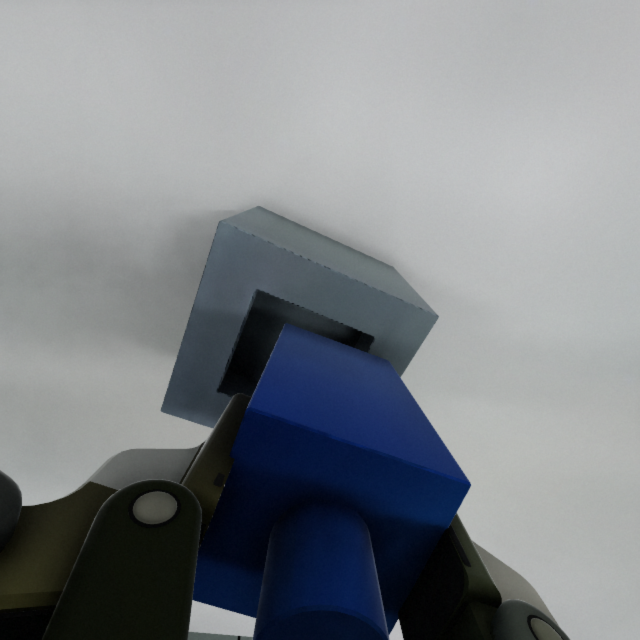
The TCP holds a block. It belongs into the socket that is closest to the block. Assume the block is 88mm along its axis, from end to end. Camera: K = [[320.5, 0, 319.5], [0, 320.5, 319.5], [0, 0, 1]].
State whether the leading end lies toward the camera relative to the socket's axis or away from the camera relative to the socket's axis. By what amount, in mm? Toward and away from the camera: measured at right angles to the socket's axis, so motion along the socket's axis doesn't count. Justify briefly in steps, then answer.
Leading end at [318, 391], socket at [293, 365]
Gap along the axis ≈ 7.5 mm
Pushed straight in, it lands at [318, 380]
Its miss has a component of 13.7 px away from the camera
Scale that way ≈ 2.02 px/mm
Offset = 13.7 / 2.02 = 6.8 mm
Answer: Away, 6.8 mm
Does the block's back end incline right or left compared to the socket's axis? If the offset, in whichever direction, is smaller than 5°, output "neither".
neither
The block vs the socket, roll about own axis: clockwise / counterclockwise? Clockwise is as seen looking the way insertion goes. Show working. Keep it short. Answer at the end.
Across its leading end, its midline runs from [266, 372] to [368, 408]
Matched to the socket, that would run from [267, 370] to [367, 411]
So it's rolled about 3° counterclockwise
Answer: Counterclockwise
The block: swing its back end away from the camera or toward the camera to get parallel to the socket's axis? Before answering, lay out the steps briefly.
Leading end at [318, 391]
50 mm back along its center line: [319, 474]
If it were straight, that would be at [319, 504]
The difference has a component of 26.8 px toward the camera
At about 2.76 px/mm, that's 26.8 / 2.76 = 9.7 mm
Its back end leans asin(9.7 / 50) = 11° that way, so its leading end points away from the camera
Answer: Away
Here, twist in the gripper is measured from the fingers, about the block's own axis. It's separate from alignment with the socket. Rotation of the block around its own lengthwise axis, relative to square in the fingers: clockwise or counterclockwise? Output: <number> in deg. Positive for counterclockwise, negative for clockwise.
1
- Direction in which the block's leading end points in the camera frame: [-0.01, -0.21, 0.98]
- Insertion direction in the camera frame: [-0.01, -0.39, 0.92]
